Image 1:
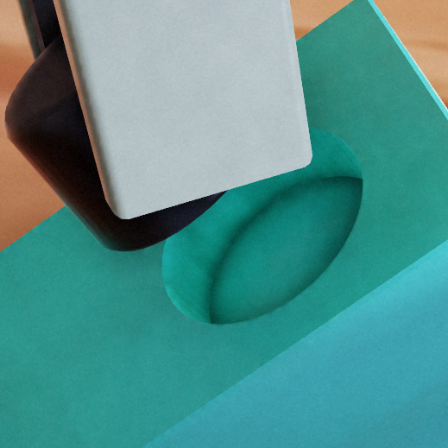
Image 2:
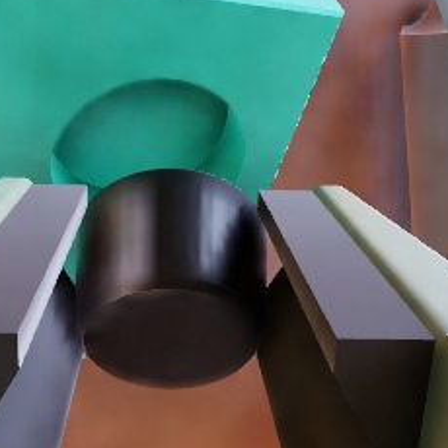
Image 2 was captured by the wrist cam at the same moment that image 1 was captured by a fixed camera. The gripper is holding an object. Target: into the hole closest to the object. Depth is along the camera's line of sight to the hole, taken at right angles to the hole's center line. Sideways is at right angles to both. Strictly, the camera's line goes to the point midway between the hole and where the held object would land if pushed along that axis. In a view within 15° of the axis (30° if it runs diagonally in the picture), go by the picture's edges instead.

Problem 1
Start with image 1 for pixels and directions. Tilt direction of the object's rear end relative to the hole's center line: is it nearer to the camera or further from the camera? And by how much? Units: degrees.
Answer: 11.6° further

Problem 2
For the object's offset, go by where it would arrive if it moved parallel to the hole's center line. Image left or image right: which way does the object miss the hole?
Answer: Image left

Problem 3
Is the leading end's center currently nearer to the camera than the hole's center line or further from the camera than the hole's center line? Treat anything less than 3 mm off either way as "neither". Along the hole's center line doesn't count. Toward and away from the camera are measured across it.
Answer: neither

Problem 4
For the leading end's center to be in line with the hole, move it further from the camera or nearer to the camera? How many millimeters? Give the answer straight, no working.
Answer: 0.4 mm further
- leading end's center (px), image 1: [183, 165]
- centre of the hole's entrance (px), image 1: [259, 221]
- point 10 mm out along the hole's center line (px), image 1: [218, 179]
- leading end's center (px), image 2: [171, 239]
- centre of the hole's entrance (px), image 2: [150, 163]
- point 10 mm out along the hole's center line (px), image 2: [162, 204]
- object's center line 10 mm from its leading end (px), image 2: [171, 289]
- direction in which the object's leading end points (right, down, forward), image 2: [-0.02, -0.76, 0.65]
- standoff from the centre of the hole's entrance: 15.6 mm
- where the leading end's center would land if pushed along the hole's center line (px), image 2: [153, 172]
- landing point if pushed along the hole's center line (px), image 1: [249, 233]
